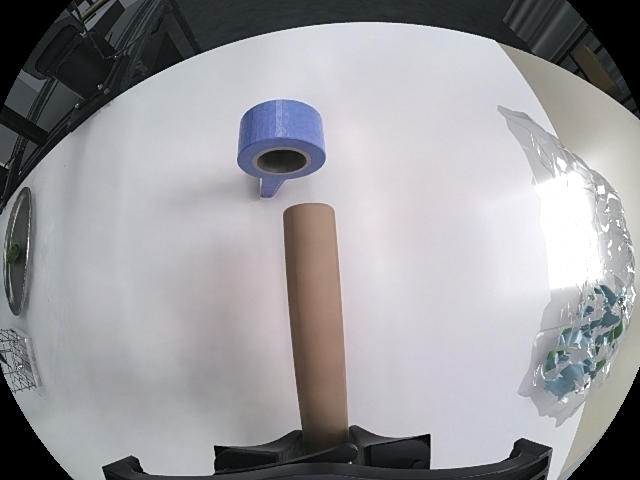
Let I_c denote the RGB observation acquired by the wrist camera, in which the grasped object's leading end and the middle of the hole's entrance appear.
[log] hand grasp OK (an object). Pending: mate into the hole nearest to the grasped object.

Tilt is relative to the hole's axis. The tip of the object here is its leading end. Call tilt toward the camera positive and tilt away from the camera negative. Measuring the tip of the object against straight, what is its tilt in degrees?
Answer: +2°
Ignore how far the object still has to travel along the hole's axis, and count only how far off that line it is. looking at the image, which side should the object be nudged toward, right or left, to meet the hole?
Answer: left
